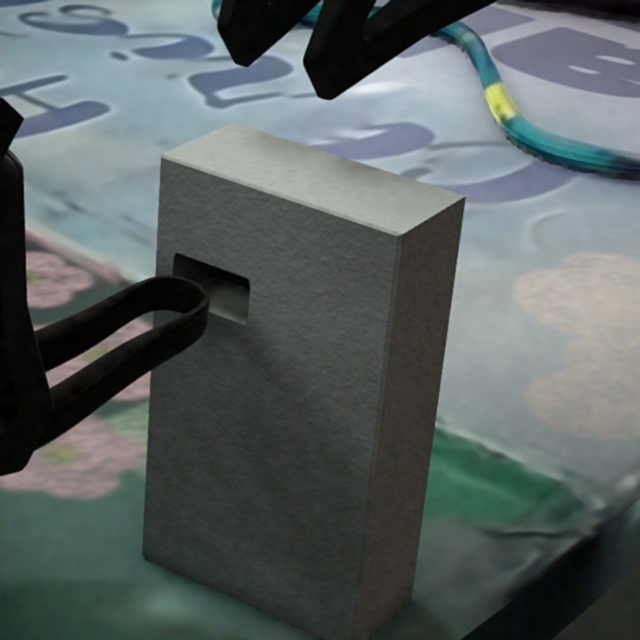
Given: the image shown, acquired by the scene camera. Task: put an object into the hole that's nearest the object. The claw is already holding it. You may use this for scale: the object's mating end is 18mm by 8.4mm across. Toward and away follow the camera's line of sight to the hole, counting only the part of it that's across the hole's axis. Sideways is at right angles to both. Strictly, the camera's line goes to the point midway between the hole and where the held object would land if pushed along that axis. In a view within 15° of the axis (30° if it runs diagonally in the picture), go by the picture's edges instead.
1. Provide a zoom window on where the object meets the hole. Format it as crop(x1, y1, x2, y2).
crop(0, 140, 300, 440)
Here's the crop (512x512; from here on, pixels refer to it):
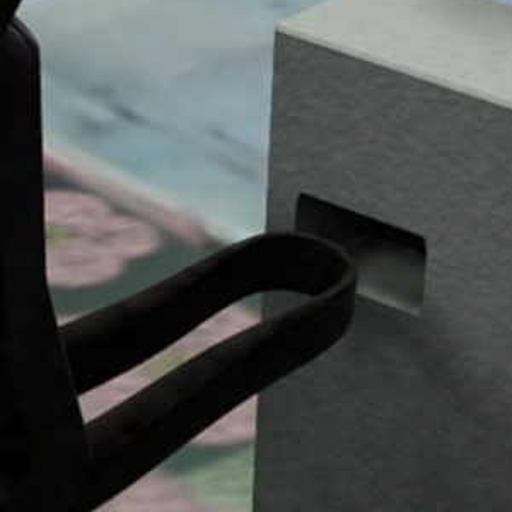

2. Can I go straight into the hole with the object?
Not yet. Roll the object 6° anticlockwise, as seen from its tail end. Then guide it straight in.

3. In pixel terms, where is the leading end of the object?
(330, 268)

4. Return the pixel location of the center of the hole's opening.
(359, 253)

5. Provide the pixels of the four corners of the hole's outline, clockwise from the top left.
(296, 190), (428, 238), (422, 318), (292, 269)

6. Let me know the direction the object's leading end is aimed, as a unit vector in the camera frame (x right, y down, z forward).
[0.53, -0.34, 0.77]

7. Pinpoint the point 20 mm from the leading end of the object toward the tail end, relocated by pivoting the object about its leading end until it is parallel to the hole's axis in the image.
(235, 321)

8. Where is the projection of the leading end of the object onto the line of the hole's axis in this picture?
(329, 270)

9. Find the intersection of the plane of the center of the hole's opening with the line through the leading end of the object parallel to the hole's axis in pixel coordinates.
(359, 252)
